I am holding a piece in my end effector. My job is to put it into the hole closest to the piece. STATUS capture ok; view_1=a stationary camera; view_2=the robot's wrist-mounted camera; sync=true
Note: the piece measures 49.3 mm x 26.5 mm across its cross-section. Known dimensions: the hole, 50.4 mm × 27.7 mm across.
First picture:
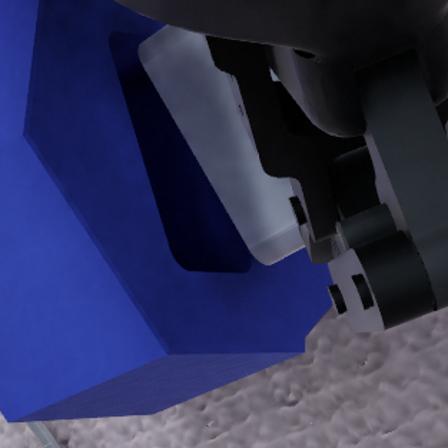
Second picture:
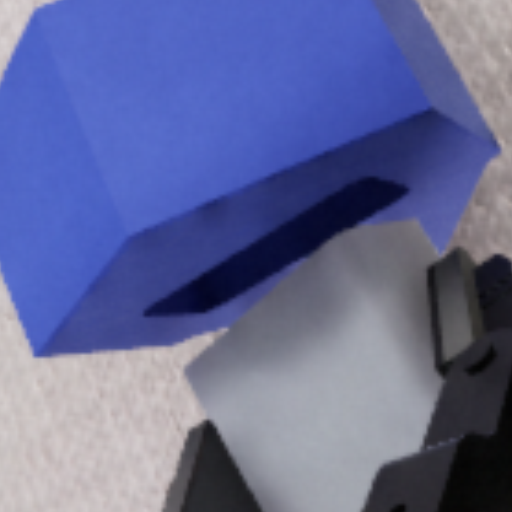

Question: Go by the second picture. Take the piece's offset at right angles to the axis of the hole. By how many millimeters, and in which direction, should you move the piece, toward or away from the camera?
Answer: 3.7 mm toward the camera
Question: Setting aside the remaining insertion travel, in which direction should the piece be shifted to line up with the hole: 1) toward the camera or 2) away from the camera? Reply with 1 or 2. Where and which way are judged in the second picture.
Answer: 1
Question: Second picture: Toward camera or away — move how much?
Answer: 3.7 mm toward the camera.
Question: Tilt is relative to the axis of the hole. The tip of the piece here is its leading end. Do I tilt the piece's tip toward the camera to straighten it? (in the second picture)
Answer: Yes.
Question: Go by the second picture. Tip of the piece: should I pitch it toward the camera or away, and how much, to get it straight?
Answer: Toward, 3°
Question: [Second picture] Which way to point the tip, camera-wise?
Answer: Toward the camera.
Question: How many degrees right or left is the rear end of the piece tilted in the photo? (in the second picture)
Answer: 4° right.
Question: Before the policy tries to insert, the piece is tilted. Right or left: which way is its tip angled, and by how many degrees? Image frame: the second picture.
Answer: Left, 4 degrees
